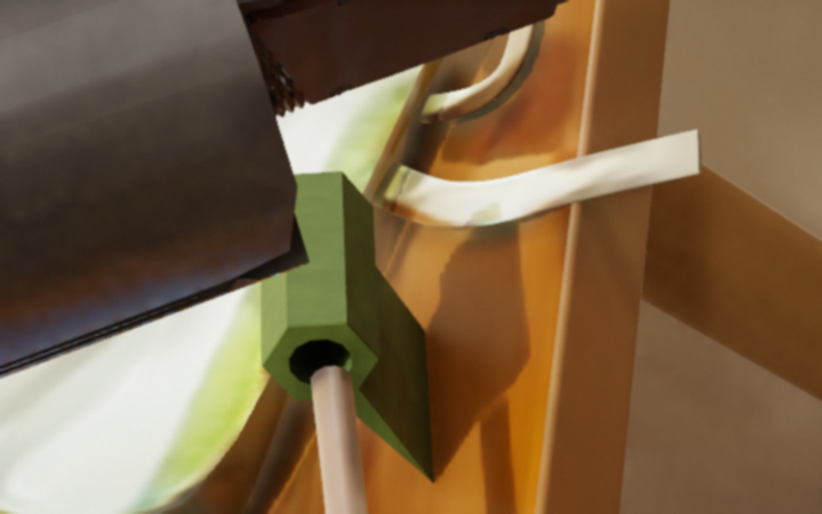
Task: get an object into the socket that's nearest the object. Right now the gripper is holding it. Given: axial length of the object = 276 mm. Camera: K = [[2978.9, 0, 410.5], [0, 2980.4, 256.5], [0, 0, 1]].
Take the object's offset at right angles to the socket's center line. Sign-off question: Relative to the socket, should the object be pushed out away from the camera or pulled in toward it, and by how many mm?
In toward the camera, 1 mm
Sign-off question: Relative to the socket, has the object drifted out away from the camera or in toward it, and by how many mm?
Out away from the camera, 1 mm
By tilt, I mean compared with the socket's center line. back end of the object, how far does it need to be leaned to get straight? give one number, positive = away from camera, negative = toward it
-3°
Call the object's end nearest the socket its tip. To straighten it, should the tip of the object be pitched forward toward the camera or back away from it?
The tip should be pitched back away from the camera.
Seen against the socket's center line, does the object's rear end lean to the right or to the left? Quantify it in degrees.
3 deg right
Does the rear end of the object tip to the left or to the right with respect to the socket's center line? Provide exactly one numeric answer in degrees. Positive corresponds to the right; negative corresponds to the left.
3
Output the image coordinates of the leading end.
(330, 378)
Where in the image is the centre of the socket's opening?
(320, 362)
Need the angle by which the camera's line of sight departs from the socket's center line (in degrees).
43
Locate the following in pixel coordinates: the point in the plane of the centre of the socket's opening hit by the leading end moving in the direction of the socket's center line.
(330, 364)
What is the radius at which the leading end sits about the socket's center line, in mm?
2
